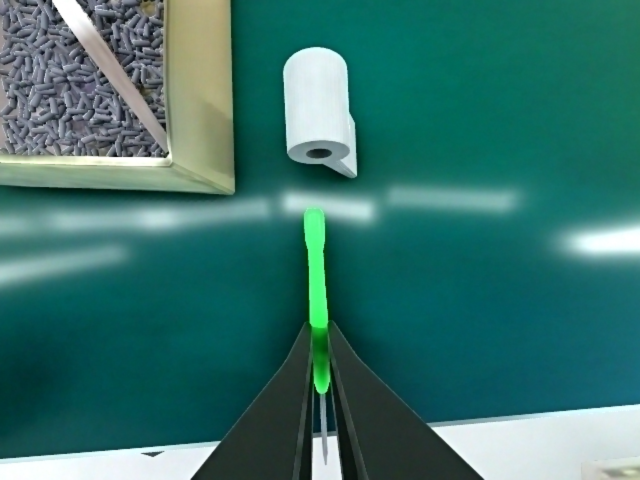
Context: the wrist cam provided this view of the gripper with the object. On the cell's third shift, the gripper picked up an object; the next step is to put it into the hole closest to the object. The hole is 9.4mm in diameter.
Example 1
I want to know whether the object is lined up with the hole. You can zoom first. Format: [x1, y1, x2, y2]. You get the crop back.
[240, 130, 400, 290]
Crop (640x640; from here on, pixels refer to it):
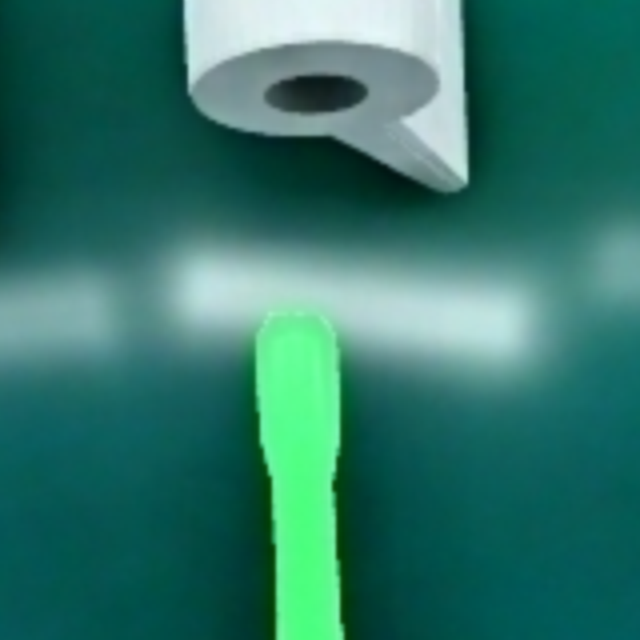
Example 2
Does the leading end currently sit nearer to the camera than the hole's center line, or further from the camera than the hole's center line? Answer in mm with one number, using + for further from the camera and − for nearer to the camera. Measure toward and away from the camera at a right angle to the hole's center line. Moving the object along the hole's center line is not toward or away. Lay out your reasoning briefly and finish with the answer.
Leading end at (294, 313), hole at (315, 95)
Gap along the axis ≈ 17.7 mm
Pushed straight in, it lands at (287, 146)
Its miss has a component of 49.2 px further from the camera
Scale that way ≈ 3.53 px/mm
Offset = 49.2 / 3.53 = 13.9 mm
=> 13.9
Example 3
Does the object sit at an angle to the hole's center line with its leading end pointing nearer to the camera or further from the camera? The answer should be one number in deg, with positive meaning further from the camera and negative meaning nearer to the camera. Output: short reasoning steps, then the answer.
If it were straight, the object would be seen about 83° from end-on
It's seen about 91° from end-on
Its rear end leans 91 - 83 = 8° further from the camera, so its leading end points nearer to the camera
=> -8
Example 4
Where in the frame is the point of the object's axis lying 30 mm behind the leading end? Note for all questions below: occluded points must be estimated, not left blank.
(307, 584)
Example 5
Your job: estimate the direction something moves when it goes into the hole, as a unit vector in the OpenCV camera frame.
[-0.05, -1.00, -0.02]
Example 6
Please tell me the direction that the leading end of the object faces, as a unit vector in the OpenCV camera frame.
[-0.04, -0.99, -0.16]
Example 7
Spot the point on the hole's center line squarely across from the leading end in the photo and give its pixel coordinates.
(324, 292)
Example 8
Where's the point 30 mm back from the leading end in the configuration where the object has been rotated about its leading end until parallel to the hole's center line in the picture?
(307, 594)
